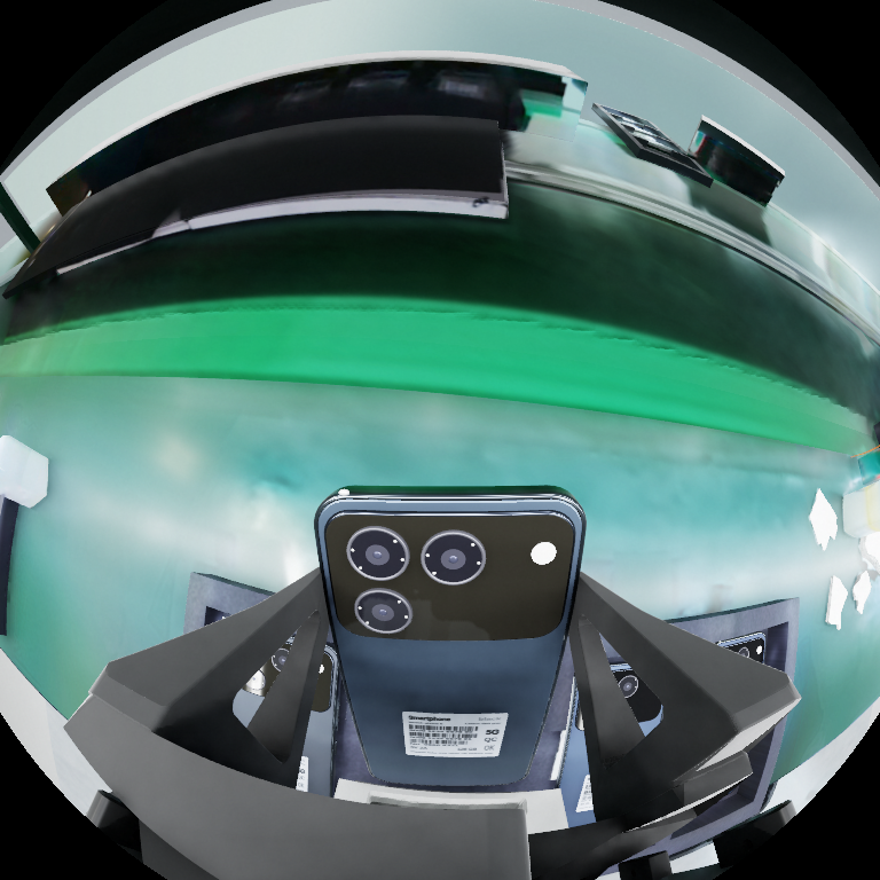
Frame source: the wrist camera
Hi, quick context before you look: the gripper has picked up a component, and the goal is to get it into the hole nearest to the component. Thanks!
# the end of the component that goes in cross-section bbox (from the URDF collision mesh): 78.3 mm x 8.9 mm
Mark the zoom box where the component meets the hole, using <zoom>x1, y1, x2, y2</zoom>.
<zoom>280, 420, 740, 880</zoom>
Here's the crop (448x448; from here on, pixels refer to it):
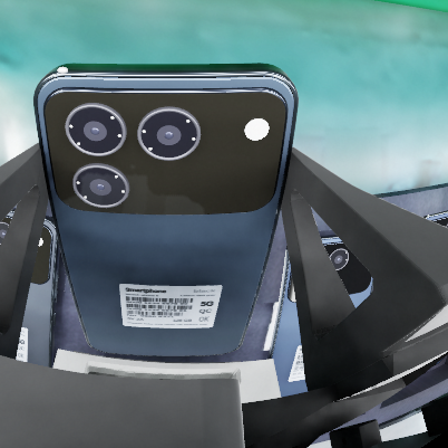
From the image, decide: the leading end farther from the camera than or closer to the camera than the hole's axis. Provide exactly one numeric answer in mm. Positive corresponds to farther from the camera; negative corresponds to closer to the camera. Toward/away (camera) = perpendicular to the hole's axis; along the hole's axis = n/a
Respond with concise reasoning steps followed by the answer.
Leading end at (165, 351), hole at (164, 377)
Gap along the axis ≈ 7.3 mm
Pushed straight in, it lands at (163, 355)
Its miss has a component of 21.1 px farther from the camera
Scale that way ≈ 1.53 px/mm
Offset = 21.1 / 1.53 = 13.8 mm
=> 13.8
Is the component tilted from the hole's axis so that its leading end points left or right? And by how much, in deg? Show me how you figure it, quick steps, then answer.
Leading end at (165, 351)
50 mm back along its center line: (165, 306)
If it were straight, that would be at (179, 308)
The difference has a component of 13.9 px left
At about 2.31 px/mm, that's 13.9 / 2.31 = 6.0 mm
Its tail end leans asin(6.0 / 50) = 7° that way, so its leading end points right
=> 7° right
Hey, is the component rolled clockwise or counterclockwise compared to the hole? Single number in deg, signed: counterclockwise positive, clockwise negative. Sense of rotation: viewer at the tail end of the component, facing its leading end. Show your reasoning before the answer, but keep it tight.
Across its leading end, its midline runs from (103, 347) to (227, 348)
Matched to the hole, that would run from (103, 347) to (227, 348)
So it's rolled about 0°
=> 0
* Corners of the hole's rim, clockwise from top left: (86, 360), (239, 367), (242, 384), (82, 377)
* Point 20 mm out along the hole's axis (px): (168, 365)
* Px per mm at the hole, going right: 1.9
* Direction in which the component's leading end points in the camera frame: [0.02, 0.99, 0.17]
